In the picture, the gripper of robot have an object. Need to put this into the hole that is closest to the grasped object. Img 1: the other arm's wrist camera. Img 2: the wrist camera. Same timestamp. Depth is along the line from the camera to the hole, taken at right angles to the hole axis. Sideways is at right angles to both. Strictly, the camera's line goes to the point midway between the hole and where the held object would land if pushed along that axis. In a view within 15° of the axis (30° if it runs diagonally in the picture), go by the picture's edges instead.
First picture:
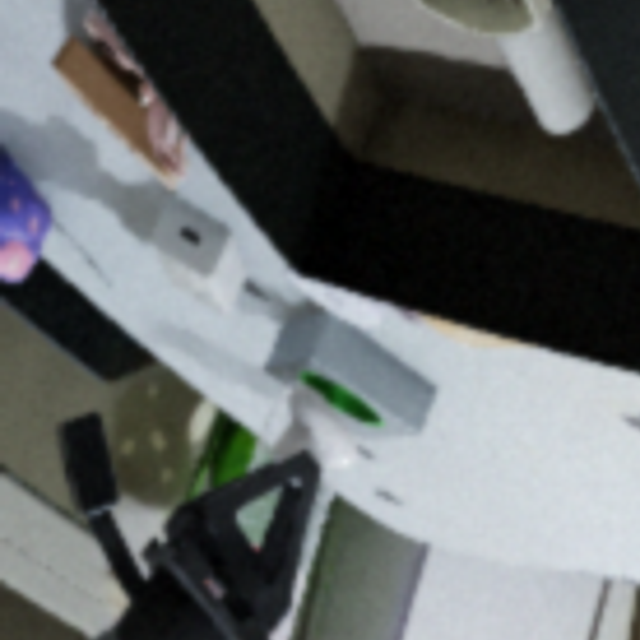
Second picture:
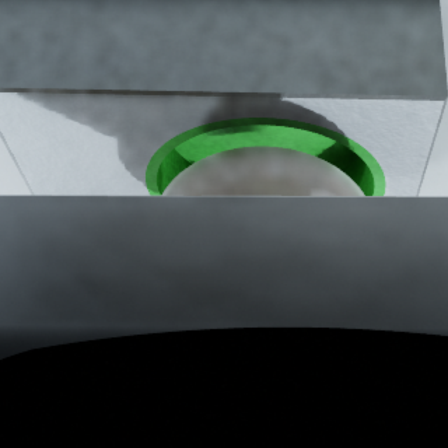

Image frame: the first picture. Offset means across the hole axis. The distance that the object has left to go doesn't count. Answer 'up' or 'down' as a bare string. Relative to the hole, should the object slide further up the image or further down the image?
down
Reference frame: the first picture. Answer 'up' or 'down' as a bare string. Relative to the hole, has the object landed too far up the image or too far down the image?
up
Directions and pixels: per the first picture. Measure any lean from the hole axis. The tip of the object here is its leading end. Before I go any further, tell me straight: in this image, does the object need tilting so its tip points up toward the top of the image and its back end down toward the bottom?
Yes
